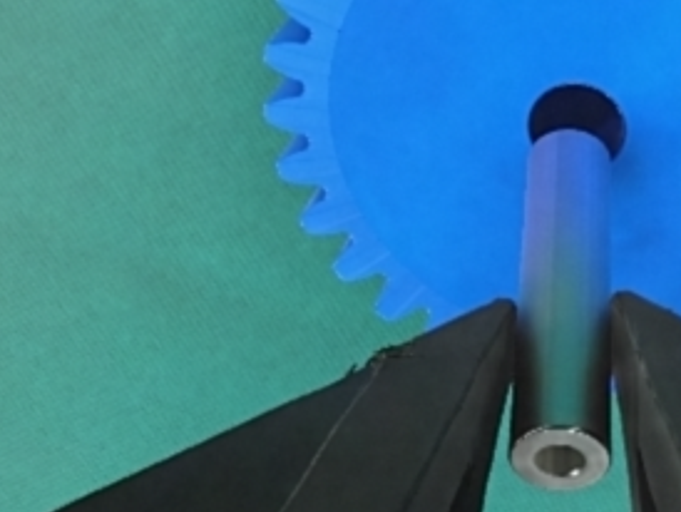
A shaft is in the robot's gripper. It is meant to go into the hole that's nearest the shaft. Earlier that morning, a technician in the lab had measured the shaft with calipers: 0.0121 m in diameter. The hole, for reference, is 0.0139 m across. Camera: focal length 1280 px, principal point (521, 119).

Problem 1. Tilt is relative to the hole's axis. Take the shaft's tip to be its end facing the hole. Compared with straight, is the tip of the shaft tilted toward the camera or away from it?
The tip is tilted 13° toward the camera.
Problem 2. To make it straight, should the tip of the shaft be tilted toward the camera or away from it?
The tip should be tilted 13° away from the camera.
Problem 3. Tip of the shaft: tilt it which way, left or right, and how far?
8° to the right
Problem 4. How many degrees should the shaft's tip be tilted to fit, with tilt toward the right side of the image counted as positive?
8°
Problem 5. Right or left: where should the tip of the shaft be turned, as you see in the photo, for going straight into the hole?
right
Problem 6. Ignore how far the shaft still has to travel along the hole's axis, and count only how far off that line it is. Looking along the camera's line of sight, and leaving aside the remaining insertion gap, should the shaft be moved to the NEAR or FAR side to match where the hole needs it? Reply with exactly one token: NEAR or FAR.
NEAR
